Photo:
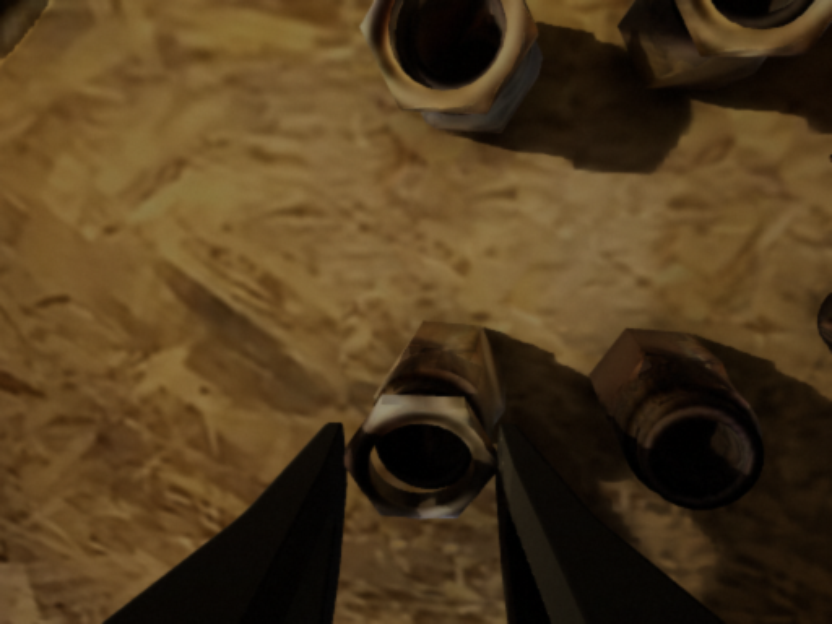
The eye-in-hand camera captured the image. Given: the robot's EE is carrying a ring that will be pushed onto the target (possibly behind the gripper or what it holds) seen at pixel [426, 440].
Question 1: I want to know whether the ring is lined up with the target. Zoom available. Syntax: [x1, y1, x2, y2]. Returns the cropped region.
[330, 360, 540, 570]
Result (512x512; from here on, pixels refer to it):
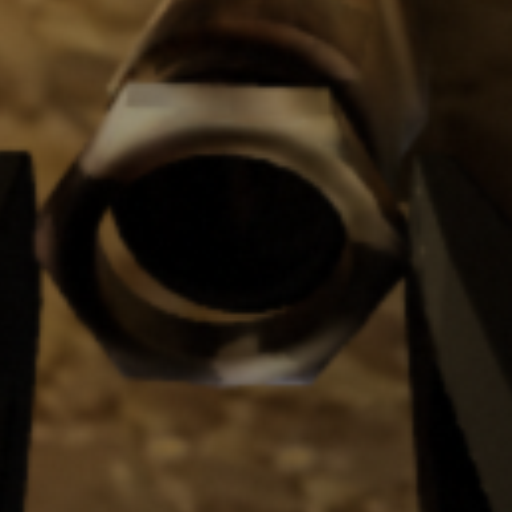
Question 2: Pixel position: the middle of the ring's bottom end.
(223, 225)
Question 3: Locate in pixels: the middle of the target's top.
(236, 193)
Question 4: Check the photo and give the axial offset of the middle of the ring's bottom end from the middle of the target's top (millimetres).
5.3 mm
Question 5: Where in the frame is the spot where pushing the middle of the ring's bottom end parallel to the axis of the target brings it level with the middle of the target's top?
(232, 196)
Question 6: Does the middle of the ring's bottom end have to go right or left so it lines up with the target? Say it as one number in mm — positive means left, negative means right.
-0.2
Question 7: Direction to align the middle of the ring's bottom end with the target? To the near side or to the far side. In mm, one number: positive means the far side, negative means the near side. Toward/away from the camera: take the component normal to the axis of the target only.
-0.3
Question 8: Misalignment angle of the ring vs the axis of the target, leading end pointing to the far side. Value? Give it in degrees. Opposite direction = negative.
-10
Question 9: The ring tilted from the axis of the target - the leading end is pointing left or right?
Left
